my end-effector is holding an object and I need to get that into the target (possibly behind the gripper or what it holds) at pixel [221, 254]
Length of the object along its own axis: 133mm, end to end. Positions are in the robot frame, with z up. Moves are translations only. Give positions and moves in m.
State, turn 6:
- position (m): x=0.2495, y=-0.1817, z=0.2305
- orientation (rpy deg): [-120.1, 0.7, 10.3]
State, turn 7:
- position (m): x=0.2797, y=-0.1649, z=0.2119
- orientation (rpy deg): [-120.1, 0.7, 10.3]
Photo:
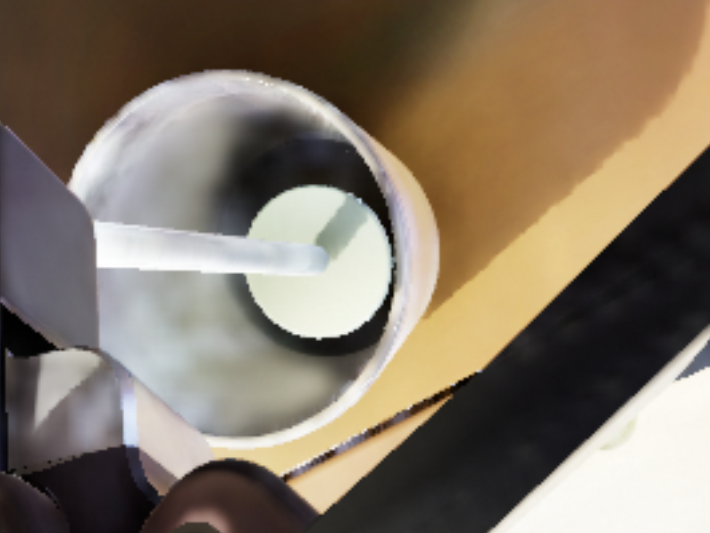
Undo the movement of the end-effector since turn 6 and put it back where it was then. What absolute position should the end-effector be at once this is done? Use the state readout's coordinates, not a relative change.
x=0.2495, y=-0.1817, z=0.2305
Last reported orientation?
[-120.1, 0.7, 10.3]
